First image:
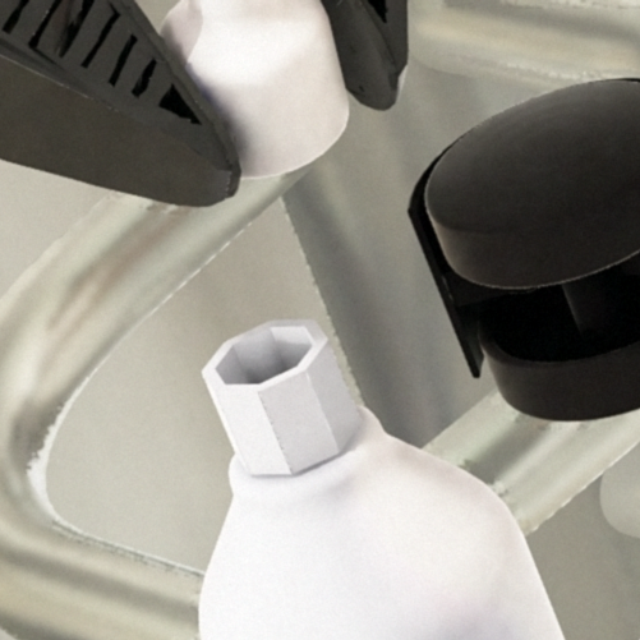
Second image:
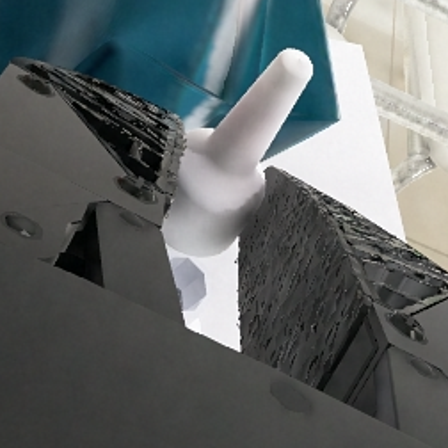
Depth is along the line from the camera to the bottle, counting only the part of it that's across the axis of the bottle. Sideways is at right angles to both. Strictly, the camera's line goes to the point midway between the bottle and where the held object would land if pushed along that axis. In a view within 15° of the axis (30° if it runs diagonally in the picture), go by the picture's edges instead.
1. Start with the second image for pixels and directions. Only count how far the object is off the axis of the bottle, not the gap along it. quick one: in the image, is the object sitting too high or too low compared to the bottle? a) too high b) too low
a

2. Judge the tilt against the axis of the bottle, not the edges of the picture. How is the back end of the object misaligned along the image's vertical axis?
Tilted up

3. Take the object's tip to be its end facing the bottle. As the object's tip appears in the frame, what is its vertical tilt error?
Tip tilted down

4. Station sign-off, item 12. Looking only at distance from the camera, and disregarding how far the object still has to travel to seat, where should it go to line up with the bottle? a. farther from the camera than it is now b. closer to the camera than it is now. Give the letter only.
a

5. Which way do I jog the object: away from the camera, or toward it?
away

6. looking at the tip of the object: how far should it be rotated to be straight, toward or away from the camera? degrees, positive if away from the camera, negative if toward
+9°

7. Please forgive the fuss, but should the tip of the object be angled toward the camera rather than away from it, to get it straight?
No

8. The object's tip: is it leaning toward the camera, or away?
toward
